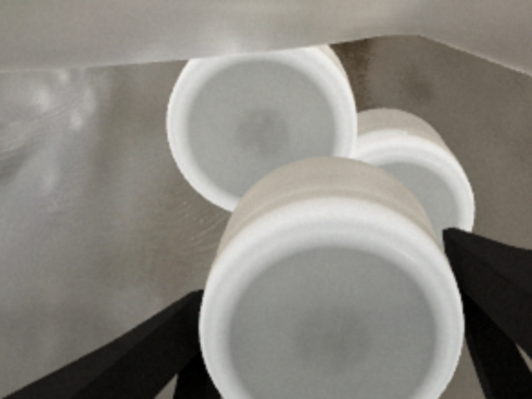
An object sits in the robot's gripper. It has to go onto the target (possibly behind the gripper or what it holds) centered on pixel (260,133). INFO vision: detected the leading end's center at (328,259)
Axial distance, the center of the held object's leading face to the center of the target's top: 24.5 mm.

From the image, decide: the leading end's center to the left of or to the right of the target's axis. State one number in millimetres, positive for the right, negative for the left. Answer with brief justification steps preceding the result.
Leading end at (328,259), target at (260,133)
Gap along the axis ≈ 24.5 mm
Pushed straight on, it lands at (325,219)
Its miss has a component of 68.5 px to the right
Scale that way ≈ 3.6 px/mm
Offset = 68.5 / 3.6 = 19.0 mm
So: 19.0
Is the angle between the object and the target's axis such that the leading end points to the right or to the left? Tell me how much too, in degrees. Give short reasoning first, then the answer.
Leading end at (328,259)
30 mm back along its center line: (331,318)
If it were straight, that would be at (334,327)
The difference has a component of 3.2 px to the left
At about 4.82 px/mm, that's 3.2 / 4.82 = 0.7 mm
Its rear end leans asin(0.7 / 30) = 1° that way, so its leading end points to the right
So: Right, 1°
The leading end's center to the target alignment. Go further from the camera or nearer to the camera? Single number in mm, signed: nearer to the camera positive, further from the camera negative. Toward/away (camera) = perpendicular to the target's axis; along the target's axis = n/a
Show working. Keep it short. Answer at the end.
Leading end at (328,259), target at (260,133)
Gap along the axis ≈ 24.5 mm
Pushed straight on, it lands at (325,219)
Its miss has a component of 83.1 px further from the camera
Scale that way ≈ 3.36 px/mm
Offset = 83.1 / 3.36 = 24.7 mm
So: 24.7
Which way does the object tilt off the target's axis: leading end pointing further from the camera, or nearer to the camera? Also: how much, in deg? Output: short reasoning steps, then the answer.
Leading end at (328,259)
30 mm back along its center line: (331,318)
If it were straight, that would be at (334,327)
The difference has a component of 9.0 px nearer to the camera
At about 4.14 px/mm, that's 9.0 / 4.14 = 2.2 mm
Its rear end leans asin(2.2 / 30) = 4° that way, so its leading end points further from the camera
So: Further, 4°
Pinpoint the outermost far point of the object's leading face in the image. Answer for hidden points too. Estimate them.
(323,353)
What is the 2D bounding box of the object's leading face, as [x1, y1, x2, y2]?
[222, 157, 434, 353]
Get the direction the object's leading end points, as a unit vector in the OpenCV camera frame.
[-0.03, -0.29, 0.96]
